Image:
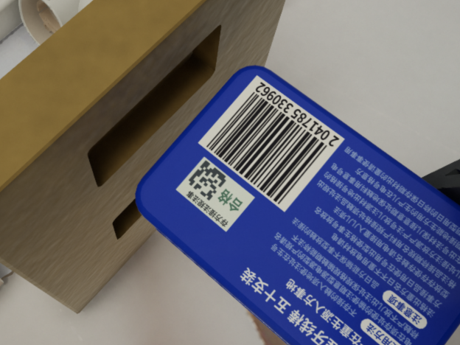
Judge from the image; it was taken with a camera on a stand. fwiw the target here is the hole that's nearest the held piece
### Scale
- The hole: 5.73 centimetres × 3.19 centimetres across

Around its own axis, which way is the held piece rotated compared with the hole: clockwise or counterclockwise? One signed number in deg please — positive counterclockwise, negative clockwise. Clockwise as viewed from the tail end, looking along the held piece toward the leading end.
10

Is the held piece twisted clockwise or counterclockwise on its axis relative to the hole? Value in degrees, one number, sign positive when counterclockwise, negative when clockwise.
10

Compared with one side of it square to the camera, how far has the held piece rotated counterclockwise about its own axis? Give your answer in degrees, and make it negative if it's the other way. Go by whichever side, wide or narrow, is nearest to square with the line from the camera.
-9

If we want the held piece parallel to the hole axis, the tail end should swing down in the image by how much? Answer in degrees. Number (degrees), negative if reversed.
1

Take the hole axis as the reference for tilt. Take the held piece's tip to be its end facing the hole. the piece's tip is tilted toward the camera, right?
no

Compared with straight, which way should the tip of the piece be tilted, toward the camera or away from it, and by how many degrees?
Toward the camera, 4°

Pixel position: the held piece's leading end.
(192, 139)

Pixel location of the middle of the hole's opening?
(158, 108)

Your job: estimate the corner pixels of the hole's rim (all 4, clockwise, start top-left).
(85, 153), (222, 21), (214, 73), (98, 189)

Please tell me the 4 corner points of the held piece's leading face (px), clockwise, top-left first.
(241, 60), (245, 99), (149, 208), (128, 188)

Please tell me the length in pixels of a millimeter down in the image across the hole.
3.2

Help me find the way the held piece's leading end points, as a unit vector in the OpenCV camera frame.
[-0.75, -0.60, 0.28]

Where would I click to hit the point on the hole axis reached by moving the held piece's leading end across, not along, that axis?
(192, 136)

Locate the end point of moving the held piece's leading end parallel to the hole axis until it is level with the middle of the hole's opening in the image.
(159, 111)
